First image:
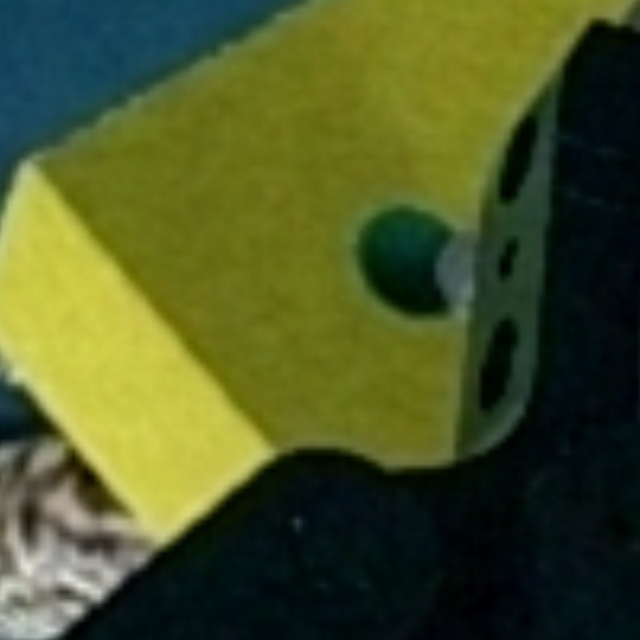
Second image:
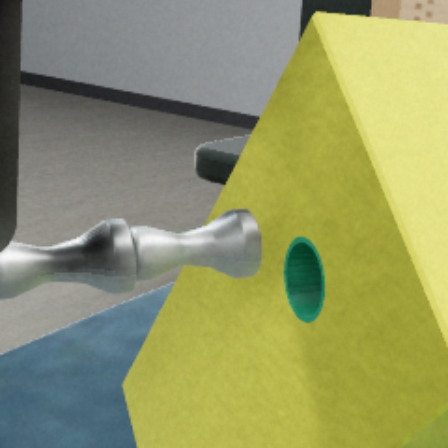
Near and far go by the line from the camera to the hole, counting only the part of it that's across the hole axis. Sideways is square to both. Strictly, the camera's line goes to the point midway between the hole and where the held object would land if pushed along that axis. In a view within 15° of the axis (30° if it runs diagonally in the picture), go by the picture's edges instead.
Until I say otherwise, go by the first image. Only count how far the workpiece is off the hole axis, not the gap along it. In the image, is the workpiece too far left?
No

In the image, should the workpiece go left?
Yes

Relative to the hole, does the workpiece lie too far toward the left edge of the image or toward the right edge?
It lies too far toward the right edge.

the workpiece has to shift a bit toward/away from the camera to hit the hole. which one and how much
away, 2 mm

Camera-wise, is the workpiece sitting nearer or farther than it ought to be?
nearer

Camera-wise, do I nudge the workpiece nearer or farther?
farther
